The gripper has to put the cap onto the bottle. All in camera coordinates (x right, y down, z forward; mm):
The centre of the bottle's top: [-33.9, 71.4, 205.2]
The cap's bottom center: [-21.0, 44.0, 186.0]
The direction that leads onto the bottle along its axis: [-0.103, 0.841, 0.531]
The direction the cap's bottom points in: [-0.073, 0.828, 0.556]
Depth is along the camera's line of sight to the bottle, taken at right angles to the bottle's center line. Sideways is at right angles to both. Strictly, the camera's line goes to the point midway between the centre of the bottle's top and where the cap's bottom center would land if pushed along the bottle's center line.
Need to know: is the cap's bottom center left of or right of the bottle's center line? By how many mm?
right, 9.2 mm

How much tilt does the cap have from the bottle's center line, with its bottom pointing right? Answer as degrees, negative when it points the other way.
1.8

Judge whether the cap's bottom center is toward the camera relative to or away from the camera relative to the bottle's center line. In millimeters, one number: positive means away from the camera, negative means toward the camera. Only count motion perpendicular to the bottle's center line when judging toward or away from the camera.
-2.3

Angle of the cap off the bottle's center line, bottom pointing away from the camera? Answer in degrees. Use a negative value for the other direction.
1.4
